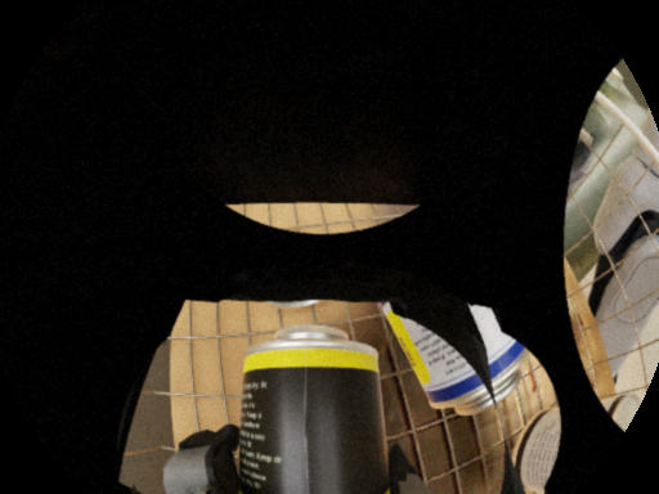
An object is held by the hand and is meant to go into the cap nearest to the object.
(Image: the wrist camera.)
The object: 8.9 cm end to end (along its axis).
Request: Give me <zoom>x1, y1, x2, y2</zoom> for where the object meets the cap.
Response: <zoom>110, 154, 450, 494</zoom>
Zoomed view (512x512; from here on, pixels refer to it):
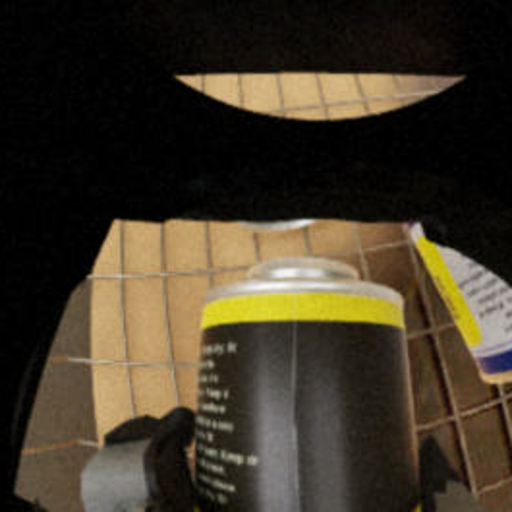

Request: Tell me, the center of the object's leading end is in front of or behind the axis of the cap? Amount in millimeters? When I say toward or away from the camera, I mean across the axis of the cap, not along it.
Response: Behind, 0.3 mm

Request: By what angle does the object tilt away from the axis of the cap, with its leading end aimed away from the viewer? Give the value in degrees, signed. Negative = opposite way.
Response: 8

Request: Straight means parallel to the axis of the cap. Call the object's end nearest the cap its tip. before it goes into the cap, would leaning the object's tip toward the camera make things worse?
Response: no

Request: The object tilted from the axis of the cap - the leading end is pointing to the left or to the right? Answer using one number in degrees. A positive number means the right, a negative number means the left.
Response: 11

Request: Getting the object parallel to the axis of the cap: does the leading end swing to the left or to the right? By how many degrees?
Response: Left, 11°

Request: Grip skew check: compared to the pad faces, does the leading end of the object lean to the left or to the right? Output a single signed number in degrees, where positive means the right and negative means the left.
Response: 0
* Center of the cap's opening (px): (287, 209)
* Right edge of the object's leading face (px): (358, 276)
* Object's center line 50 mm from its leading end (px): (304, 420)
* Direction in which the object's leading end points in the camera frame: [-0.04, -0.75, 0.66]

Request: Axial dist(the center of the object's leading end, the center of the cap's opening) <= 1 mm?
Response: No
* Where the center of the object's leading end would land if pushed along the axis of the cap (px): (288, 209)
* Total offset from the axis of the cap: 0.5 mm
